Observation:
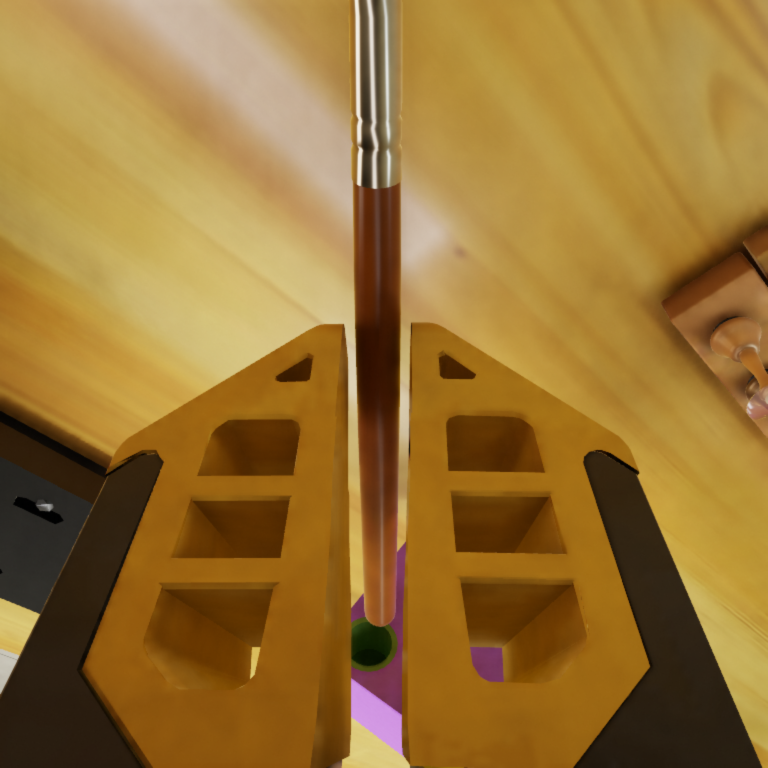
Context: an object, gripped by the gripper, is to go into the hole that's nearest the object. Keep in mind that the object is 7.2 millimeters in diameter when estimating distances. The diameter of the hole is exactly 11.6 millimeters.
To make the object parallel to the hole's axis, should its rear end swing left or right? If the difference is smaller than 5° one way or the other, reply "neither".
neither

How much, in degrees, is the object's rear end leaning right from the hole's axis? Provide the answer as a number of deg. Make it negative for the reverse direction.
-1

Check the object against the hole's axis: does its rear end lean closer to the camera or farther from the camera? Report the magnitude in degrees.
closer, 1°

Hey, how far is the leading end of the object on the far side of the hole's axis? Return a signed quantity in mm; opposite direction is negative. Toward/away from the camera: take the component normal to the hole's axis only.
-1.6
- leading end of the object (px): (380, 615)
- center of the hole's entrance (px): (368, 643)
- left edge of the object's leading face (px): (365, 615)
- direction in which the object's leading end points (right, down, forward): [0.00, 0.75, 0.67]
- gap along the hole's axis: 16.1 mm
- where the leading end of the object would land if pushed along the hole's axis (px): (379, 649)
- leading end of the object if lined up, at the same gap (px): (368, 609)
